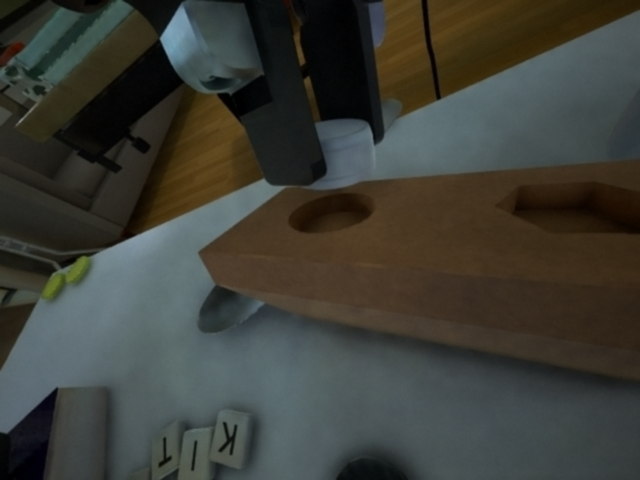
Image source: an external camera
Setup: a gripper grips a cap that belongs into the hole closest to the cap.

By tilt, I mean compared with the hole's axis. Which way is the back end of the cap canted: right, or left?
It's canted right.
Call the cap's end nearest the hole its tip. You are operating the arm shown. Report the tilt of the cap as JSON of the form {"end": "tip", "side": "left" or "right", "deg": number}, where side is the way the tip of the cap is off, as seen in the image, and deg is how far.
{"end": "tip", "side": "left", "deg": 4}
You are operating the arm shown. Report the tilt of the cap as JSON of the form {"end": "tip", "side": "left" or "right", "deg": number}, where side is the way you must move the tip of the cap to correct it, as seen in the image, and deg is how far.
{"end": "tip", "side": "right", "deg": 4}
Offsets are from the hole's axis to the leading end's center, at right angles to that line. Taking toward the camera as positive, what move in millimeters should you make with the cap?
5.5 mm
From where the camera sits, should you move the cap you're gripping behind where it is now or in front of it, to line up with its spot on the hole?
In front
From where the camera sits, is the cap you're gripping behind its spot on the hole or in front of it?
Behind
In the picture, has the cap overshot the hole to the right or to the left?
It has overshot to the right.
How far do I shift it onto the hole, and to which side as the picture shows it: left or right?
3.0 mm to the left
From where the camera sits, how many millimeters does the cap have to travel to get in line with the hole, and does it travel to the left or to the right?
3.0 mm, to the left
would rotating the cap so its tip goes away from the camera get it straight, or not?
no
